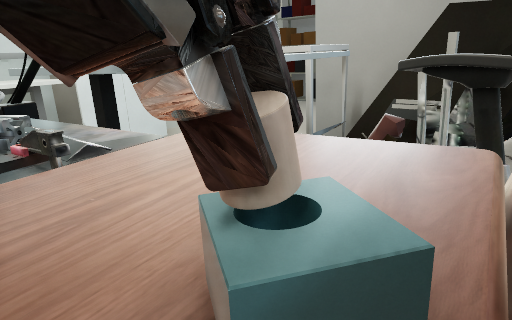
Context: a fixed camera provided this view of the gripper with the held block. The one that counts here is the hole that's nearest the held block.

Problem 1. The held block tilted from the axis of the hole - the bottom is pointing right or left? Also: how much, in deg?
9° right
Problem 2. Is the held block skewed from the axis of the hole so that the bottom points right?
Yes
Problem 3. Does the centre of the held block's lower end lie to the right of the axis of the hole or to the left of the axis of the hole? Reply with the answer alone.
Left
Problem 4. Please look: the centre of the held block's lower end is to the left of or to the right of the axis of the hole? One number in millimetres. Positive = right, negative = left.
-5
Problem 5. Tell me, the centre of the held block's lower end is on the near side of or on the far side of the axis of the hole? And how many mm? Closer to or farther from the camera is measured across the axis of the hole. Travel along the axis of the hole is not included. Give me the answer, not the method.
2 mm to the far side
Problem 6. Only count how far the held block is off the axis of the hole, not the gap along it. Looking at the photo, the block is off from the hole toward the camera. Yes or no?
No
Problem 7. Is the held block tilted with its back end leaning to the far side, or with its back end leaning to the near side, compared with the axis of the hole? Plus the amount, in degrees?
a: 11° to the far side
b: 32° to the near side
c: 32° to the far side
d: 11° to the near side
d
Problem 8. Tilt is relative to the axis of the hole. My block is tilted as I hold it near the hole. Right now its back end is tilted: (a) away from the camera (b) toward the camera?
b
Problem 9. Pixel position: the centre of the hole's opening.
(277,209)
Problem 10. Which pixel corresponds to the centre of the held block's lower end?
(260,185)
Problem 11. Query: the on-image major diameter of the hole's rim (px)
88
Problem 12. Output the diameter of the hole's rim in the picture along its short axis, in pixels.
37
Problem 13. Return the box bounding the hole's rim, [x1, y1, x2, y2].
[233, 193, 321, 229]
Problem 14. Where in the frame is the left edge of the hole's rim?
(233,211)
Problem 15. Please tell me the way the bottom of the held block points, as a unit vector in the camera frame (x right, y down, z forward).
[0.21, 0.87, 0.45]
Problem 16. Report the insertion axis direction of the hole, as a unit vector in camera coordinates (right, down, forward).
[0.05, 0.96, 0.28]
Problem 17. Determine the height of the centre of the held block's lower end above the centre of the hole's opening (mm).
8
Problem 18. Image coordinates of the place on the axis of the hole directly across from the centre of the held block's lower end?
(276,187)
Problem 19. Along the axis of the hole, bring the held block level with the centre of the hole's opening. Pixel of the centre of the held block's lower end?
(261,207)
